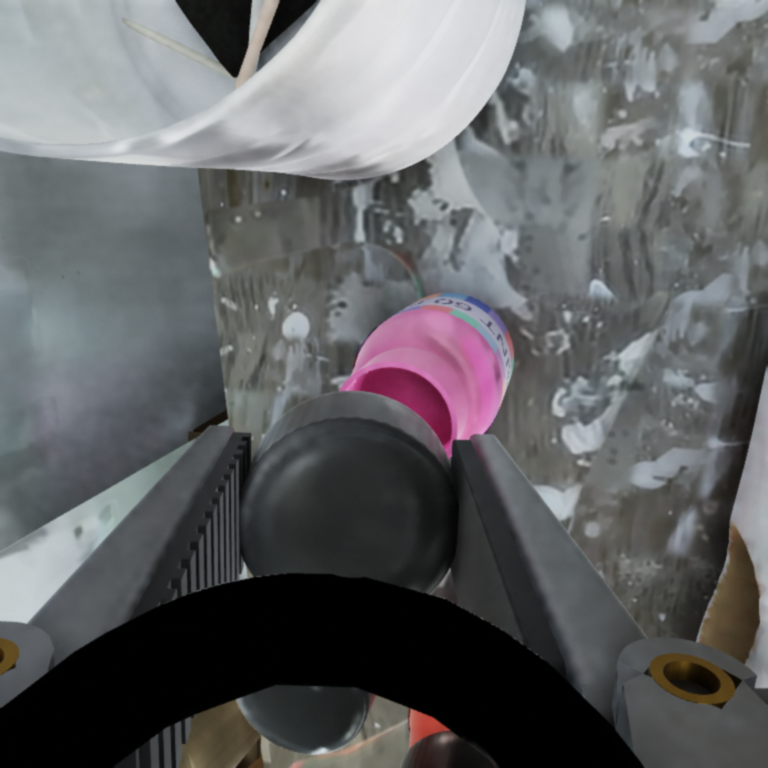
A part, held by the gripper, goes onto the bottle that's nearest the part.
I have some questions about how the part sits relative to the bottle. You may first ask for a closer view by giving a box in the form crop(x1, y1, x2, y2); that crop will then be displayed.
crop(170, 250, 500, 580)
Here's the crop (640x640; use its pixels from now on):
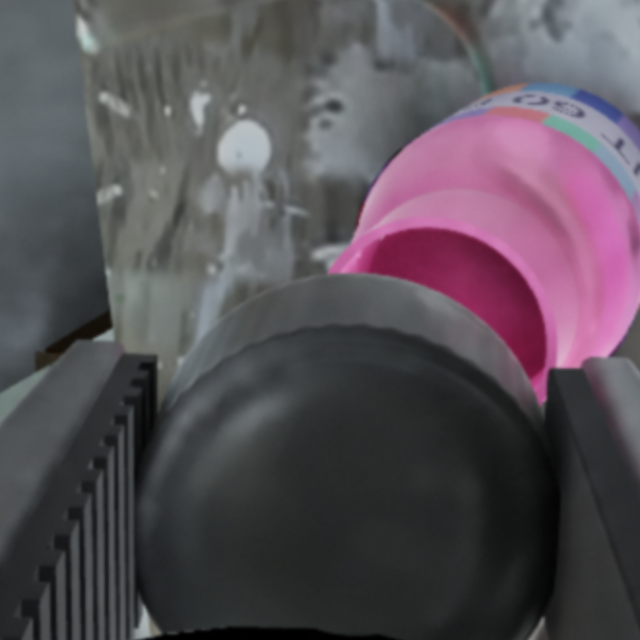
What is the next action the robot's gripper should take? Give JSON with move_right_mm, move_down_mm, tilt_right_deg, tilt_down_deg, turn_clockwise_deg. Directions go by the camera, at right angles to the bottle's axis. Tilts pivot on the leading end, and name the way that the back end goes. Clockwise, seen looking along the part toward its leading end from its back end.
{"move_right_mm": 0.2, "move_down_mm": -2.3, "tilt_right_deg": -15, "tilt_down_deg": -1, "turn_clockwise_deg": 0}
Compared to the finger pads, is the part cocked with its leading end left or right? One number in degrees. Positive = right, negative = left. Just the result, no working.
0
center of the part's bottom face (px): (351, 460)
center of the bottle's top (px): (432, 339)
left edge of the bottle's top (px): (311, 331)
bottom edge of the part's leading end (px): (353, 637)
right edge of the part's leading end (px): (546, 458)
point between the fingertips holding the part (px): (350, 468)
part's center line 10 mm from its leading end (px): (348, 505)
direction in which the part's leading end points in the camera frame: [-0.02, -0.24, 0.97]
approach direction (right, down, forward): [0.24, -0.23, 0.94]
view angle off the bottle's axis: 21°
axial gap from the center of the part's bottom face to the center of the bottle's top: 3.16 cm
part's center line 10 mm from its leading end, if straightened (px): (318, 502)
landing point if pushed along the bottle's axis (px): (431, 359)
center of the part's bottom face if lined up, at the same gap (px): (353, 437)
